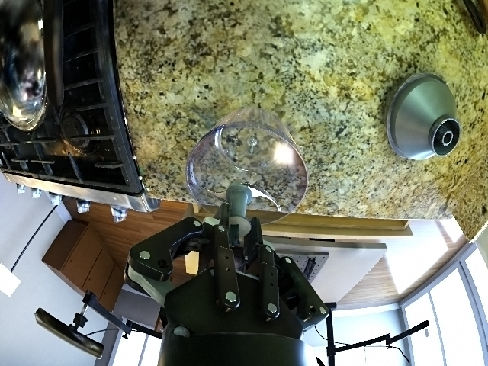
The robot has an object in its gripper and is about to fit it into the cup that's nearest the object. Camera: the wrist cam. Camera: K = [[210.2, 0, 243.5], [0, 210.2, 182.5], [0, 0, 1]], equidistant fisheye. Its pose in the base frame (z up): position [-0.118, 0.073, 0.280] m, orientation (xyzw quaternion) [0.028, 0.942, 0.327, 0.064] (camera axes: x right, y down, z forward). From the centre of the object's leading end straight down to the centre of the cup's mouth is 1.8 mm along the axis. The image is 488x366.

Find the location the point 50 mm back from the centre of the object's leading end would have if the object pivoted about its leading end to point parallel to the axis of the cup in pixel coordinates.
(233, 225)
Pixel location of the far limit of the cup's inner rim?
(238, 222)
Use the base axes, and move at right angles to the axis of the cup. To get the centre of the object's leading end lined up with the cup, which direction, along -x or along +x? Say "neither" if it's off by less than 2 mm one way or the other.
-x
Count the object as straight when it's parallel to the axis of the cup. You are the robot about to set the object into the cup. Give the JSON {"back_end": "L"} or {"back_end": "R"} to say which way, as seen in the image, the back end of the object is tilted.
{"back_end": "R"}
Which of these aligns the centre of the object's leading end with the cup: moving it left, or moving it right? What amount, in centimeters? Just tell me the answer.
Right, 0.53 cm
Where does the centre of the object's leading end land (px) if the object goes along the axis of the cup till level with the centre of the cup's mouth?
(239, 189)
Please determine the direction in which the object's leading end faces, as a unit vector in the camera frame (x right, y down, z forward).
[0.04, -0.54, 0.84]
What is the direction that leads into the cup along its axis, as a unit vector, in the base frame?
[0.00, 0.00, -1.00]
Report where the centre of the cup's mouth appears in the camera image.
(245, 184)
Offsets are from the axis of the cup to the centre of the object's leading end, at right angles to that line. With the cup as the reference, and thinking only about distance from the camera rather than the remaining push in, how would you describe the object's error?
Further from the camera than the target
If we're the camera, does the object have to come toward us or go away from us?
toward us
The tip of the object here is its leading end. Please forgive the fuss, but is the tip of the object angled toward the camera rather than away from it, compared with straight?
No
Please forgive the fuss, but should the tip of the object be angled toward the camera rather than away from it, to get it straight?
Yes
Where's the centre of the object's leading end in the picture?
(239, 190)
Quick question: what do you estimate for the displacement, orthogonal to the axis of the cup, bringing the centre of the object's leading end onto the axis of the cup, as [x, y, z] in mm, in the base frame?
[-7.3, -7.8, 0.0]
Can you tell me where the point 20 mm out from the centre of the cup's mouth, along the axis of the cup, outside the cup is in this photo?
(243, 196)
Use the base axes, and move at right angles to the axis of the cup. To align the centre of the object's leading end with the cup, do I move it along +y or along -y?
-y
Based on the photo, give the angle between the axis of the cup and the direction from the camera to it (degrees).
39.2°
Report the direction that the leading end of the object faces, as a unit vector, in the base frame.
[0.07, 0.09, -0.99]
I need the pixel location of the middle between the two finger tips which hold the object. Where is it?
(236, 218)
